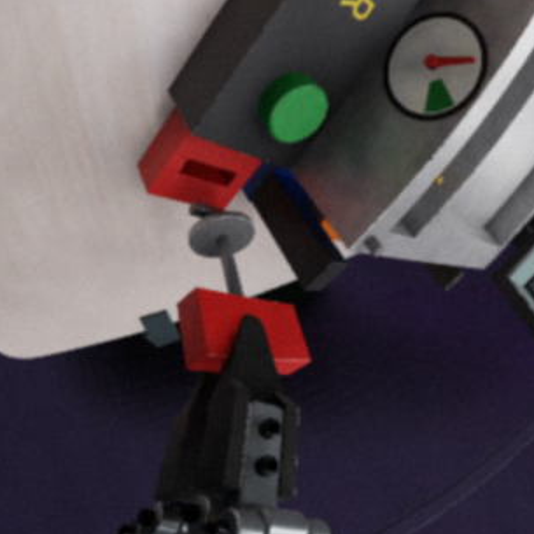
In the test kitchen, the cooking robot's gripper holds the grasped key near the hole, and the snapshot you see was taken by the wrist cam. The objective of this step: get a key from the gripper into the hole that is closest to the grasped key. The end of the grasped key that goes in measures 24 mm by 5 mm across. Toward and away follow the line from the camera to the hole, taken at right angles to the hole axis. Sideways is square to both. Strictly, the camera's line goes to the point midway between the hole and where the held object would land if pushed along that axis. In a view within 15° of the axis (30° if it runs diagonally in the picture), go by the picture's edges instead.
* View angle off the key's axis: 50°
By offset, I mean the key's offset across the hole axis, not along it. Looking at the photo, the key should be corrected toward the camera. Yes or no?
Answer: Yes
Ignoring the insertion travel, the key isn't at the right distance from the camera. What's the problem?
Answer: It's too far from the camera.
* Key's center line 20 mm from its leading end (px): (224, 249)
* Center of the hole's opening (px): (209, 173)
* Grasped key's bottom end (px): (215, 209)
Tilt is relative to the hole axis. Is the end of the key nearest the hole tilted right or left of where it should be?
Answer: right
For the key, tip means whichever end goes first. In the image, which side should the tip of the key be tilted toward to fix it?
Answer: Left
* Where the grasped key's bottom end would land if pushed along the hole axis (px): (203, 186)
